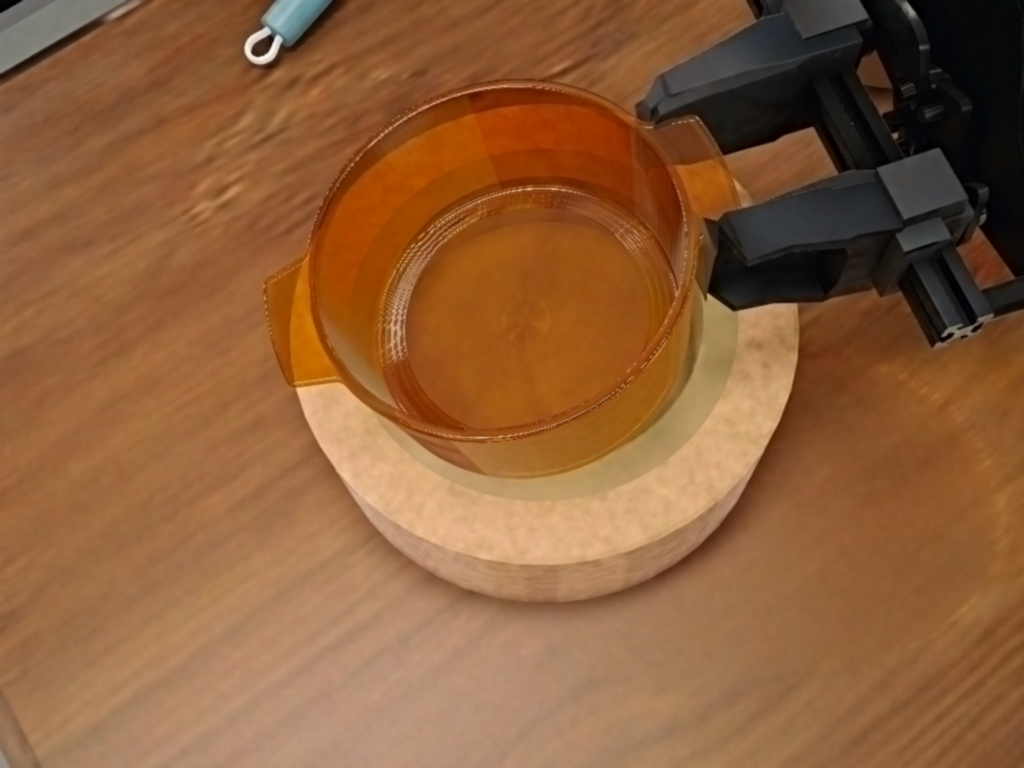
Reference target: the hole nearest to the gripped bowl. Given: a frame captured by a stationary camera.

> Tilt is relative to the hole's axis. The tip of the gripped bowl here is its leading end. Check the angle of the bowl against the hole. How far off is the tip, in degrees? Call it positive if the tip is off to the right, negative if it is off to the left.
+8.0°
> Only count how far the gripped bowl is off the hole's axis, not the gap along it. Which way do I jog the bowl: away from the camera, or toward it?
away
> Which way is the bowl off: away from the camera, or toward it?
toward
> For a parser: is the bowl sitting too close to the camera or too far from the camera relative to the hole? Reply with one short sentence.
It is too close to the camera.
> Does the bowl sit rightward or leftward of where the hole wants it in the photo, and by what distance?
Leftward, 3.7 mm
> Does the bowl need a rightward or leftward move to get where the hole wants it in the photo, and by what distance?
Rightward, 3.7 mm
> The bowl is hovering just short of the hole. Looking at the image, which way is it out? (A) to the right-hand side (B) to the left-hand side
B
